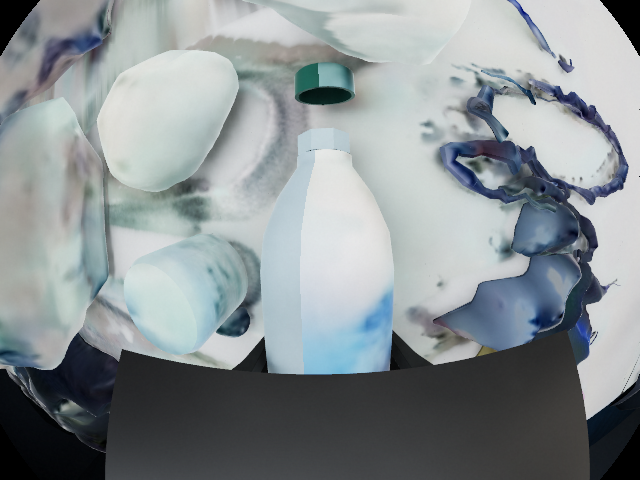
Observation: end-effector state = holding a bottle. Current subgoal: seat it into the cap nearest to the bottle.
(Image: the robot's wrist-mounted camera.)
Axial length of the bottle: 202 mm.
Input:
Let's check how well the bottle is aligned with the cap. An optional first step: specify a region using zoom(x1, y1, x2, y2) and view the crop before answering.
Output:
zoom(160, 50, 480, 370)
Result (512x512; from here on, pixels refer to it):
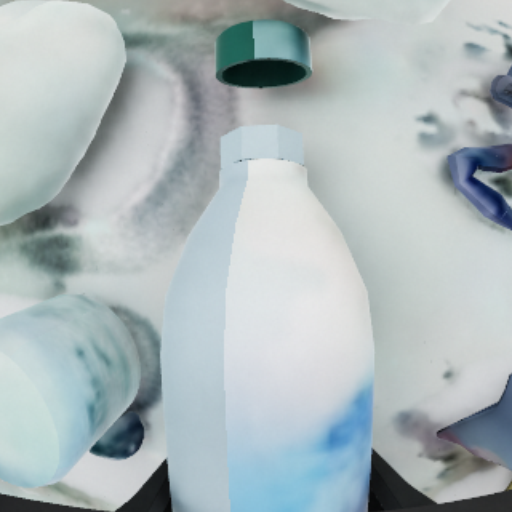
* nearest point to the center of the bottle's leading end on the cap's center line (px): (267, 142)
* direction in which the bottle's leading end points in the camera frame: [-0.02, -1.00, -0.02]
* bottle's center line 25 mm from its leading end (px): (264, 211)
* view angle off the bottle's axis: 68 deg
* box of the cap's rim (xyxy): [221, 60, 306, 87]
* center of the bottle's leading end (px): (262, 140)
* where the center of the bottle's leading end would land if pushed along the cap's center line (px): (259, 72)

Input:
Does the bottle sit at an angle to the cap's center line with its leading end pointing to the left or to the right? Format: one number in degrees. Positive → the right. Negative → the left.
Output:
1
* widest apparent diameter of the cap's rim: 85 px
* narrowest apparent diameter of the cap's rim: 27 px

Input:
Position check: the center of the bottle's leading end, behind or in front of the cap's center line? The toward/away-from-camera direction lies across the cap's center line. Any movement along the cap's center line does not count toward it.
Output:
in front

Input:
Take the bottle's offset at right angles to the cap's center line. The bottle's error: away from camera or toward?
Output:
Toward the camera.
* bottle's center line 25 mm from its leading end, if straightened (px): (265, 212)

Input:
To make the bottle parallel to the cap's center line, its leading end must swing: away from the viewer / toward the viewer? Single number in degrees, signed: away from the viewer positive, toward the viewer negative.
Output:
-12

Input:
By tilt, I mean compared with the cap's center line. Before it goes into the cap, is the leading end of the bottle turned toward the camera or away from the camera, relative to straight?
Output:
away
